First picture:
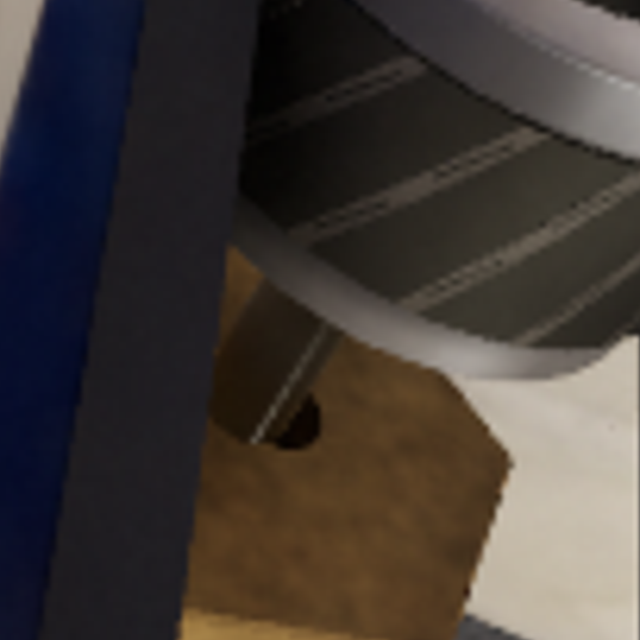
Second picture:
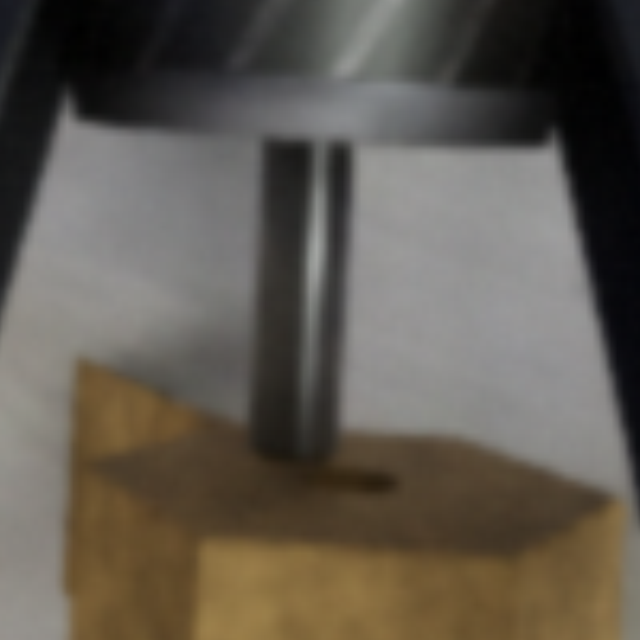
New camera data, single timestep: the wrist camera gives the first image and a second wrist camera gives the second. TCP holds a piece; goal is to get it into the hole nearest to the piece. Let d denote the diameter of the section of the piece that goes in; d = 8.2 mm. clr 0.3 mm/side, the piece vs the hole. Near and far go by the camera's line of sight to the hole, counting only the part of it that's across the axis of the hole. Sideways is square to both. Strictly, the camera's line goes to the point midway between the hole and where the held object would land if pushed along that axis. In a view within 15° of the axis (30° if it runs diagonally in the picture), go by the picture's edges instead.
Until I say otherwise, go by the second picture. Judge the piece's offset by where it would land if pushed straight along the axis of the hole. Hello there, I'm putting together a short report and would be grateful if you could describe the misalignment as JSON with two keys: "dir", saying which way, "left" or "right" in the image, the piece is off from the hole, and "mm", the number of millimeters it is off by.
{"dir": "left", "mm": 5.2}

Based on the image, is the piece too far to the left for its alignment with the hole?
Yes

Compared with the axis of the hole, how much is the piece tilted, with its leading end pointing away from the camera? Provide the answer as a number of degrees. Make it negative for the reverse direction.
0

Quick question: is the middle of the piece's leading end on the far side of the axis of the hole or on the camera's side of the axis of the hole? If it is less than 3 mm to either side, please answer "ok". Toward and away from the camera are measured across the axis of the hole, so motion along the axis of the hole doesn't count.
camera's side

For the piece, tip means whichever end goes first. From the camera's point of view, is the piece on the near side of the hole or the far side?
The near side.

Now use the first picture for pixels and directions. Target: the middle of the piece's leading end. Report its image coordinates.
(240, 407)

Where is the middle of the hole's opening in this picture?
(276, 407)

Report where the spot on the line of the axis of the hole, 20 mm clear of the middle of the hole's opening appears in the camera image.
(378, 244)

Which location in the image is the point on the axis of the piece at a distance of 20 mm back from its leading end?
(346, 237)

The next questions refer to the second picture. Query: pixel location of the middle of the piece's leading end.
(292, 453)

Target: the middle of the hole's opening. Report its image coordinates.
(349, 480)

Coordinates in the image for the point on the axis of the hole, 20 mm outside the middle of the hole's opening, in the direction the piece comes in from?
(358, 258)

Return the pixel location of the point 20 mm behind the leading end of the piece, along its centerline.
(304, 227)

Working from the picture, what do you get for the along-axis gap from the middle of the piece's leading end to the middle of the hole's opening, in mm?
2.9

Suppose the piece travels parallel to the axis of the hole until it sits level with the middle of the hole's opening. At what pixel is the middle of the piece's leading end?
(291, 486)

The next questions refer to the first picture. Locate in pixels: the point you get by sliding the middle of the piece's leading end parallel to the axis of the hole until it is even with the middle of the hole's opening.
(225, 430)
